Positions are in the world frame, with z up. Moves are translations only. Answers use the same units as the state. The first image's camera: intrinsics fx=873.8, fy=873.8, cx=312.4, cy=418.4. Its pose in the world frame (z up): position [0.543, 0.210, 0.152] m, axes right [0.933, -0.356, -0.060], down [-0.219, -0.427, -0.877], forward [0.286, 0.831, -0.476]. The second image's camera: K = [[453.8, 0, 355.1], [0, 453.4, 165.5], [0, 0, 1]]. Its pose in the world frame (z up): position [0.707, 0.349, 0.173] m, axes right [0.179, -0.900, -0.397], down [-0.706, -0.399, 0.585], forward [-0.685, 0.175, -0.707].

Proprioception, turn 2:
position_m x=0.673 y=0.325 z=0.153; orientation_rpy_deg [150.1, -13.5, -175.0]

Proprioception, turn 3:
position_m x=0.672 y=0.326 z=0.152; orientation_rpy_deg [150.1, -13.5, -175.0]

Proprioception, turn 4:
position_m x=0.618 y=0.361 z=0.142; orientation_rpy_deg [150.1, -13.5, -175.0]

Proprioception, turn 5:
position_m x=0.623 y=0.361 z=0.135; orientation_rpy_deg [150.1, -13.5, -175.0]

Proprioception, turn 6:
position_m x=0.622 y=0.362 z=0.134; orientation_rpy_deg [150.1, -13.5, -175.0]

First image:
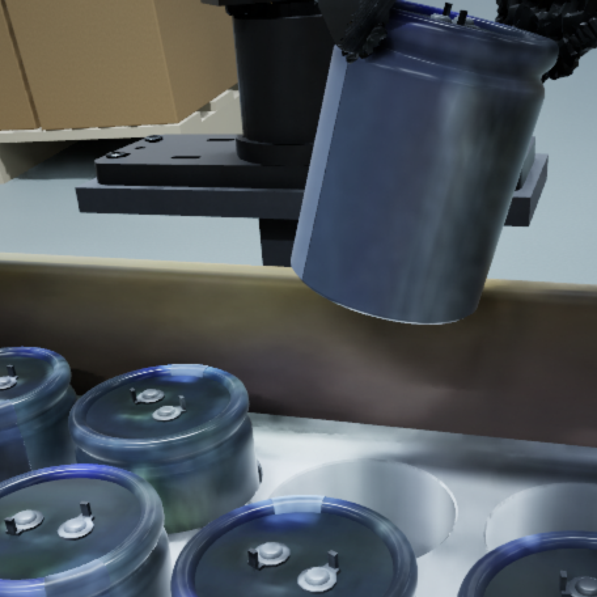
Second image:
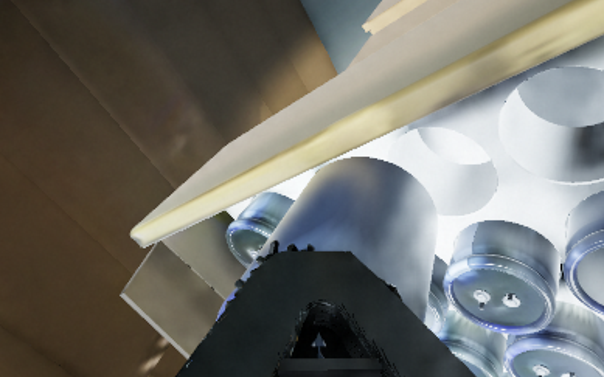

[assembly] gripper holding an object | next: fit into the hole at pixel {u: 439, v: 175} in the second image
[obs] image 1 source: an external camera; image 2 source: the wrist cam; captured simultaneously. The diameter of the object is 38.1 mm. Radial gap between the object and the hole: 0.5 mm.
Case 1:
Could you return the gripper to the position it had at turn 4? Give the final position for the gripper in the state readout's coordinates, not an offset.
x=0.618 y=0.361 z=0.142
